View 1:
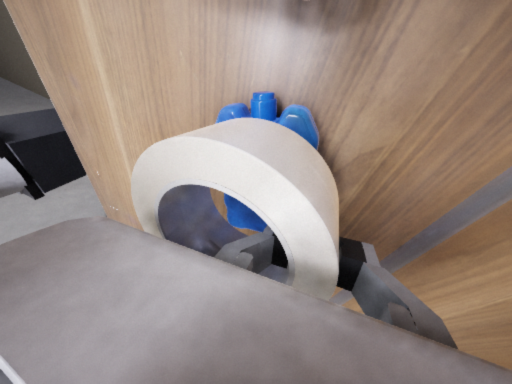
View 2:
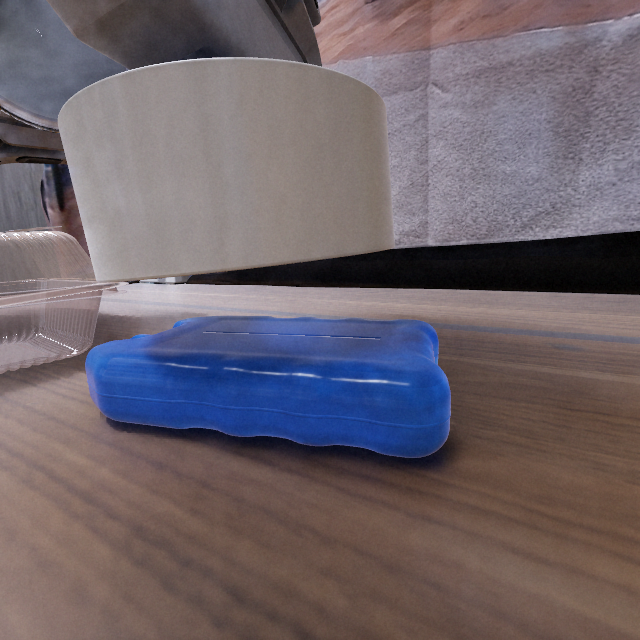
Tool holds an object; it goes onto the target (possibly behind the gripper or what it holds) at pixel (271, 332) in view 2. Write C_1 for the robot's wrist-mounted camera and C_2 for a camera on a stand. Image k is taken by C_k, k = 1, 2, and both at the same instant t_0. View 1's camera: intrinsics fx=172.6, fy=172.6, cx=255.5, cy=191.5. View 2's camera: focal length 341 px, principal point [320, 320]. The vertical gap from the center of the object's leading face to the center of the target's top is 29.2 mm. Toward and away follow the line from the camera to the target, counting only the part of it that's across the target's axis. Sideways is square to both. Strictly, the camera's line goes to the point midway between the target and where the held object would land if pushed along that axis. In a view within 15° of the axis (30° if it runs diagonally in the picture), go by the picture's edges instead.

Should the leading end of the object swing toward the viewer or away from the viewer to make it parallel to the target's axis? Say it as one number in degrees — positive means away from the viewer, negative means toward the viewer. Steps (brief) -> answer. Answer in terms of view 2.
Leading end at [255, 262]
30 mm back along its center line: [245, 188]
If it were straight, that would be at [250, 188]
The difference has a component of 0.0 px toward the viewer
At about 0.47 px/mm, that's 0.0 / 0.47 = 0.0 mm
Its back end leans asin(0.0 / 30) = 0° that way
Answer: 0
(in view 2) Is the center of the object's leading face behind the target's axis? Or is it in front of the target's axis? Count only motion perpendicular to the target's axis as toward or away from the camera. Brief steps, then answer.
View 2: leading end at [255, 262], target at [271, 332]
View 1: leading end at [253, 200], target at [259, 187]
Let g be the gap along the axis, d the offset away from view 2's camera, and s the offset to the right in view 2
s ≈ -4.5 mm
In view 2 it looks 30.3 mm out along the axis: 0.97 g + 0.22 d = 30.3
In view 1 it looks 10.8 mm out along the axis: 0.62 g - 0.62 d + 0.48 s = 10.8
Solving: g = 29.3 mm, d = 8.4 mm
Answer: behind
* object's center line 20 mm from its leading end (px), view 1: [241, 216]
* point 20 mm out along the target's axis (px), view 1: [251, 200]
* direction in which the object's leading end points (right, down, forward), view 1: [0.38, -0.48, 0.79]
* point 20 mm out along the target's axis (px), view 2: [268, 285]
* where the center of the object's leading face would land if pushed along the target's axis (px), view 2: [260, 329]
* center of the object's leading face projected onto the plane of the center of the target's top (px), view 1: [265, 181]
